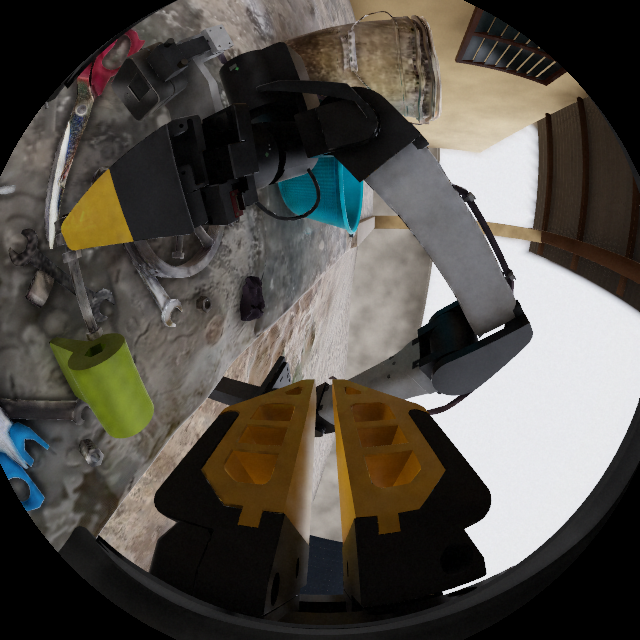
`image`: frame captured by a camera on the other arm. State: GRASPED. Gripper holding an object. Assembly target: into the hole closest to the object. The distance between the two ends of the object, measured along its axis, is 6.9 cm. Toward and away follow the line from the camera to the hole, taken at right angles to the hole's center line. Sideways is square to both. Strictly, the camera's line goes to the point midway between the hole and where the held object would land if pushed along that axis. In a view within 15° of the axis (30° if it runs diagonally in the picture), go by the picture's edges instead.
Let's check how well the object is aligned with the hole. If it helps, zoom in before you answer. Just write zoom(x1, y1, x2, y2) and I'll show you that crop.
zoom(40, 250, 160, 370)
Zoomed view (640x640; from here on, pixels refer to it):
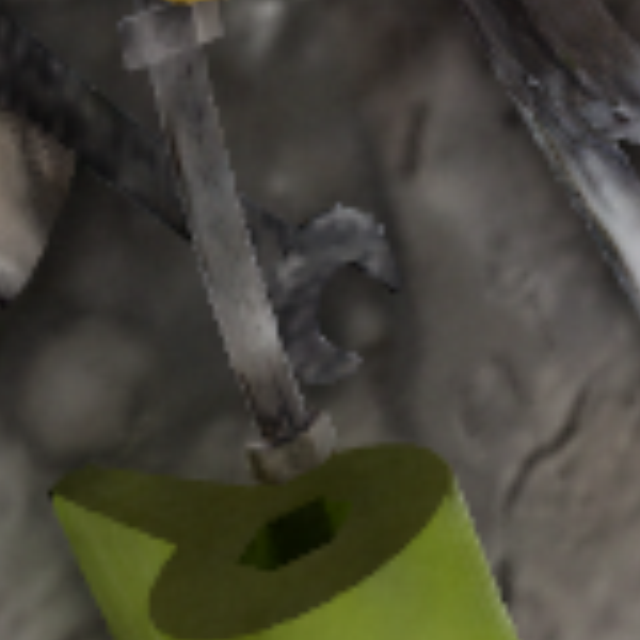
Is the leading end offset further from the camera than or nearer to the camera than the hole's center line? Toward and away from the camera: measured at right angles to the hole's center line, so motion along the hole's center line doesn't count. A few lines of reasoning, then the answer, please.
Leading end at (296, 461), hole at (295, 533)
Gap along the axis ≈ 6.1 mm
Pushed straight in, it lands at (316, 511)
Its miss has a component of 9.9 px further from the camera
Scale that way ≈ 3.32 px/mm
Offset = 9.9 / 3.32 = 3.0 mm
=> further
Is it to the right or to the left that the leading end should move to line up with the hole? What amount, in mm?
left, 3.3 mm
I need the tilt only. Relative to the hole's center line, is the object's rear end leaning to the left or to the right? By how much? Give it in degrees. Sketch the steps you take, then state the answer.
Leading end at (296, 461)
30 mm back along its center line: (207, 193)
If it were straight, that would be at (213, 191)
The difference has a component of 6.0 px to the left
At about 8.91 px/mm, that's 6.0 / 8.91 = 0.7 mm
Its rear end leans asin(0.7 / 30) = 1° that way, so its leading end points to the right
=> left, 1°
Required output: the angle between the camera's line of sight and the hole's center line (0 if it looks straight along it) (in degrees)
69°
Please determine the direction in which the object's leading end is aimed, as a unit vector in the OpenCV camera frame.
[0.01, 0.89, 0.45]
